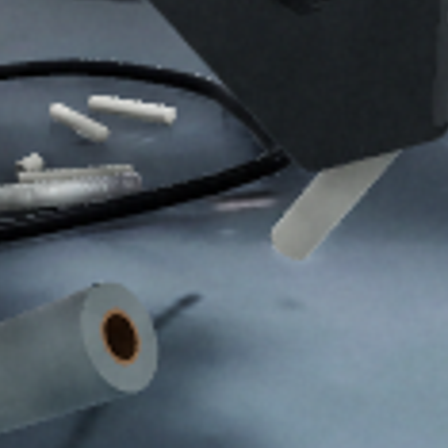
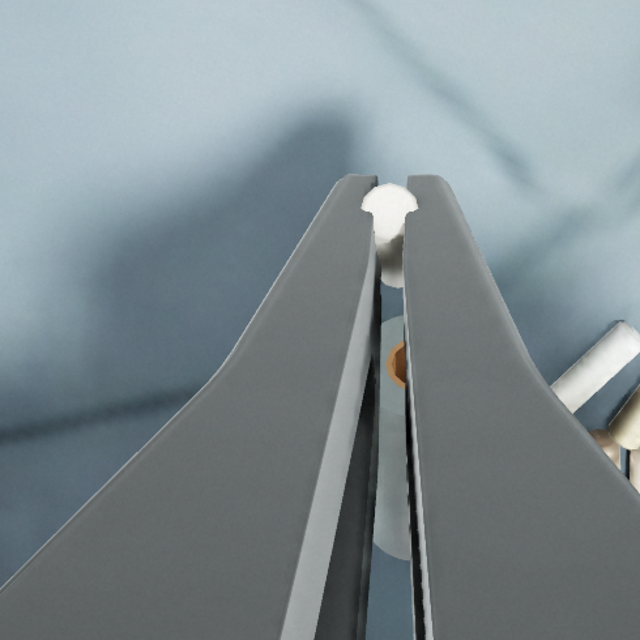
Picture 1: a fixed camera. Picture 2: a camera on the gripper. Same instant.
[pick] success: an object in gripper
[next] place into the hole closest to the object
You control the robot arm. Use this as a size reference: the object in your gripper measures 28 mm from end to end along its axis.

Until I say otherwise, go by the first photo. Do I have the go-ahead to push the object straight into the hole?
Not yet. Tilt the object's rear end 27° down in the image and 4° farther from the camera, pivoting on its leading end. Shift the object 3.1 mm down in the image and 1.5 mm closer to the camera. Then guide it straight in.
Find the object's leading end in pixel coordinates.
(287, 246)
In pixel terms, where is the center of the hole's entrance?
(120, 336)
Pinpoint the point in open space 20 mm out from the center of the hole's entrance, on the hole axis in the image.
(267, 285)
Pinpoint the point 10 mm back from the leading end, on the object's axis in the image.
(348, 175)
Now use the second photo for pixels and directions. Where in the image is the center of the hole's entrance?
(417, 364)
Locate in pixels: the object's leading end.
(398, 265)
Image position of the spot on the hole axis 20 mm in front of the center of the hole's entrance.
(419, 259)
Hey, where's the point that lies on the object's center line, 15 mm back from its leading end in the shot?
(394, 239)
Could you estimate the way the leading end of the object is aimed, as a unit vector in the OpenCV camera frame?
[0.00, 0.19, 0.98]
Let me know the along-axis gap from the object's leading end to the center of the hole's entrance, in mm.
22.7
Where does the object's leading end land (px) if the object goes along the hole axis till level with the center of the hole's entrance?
(398, 385)
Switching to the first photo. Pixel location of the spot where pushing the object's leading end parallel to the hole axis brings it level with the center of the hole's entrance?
(119, 309)
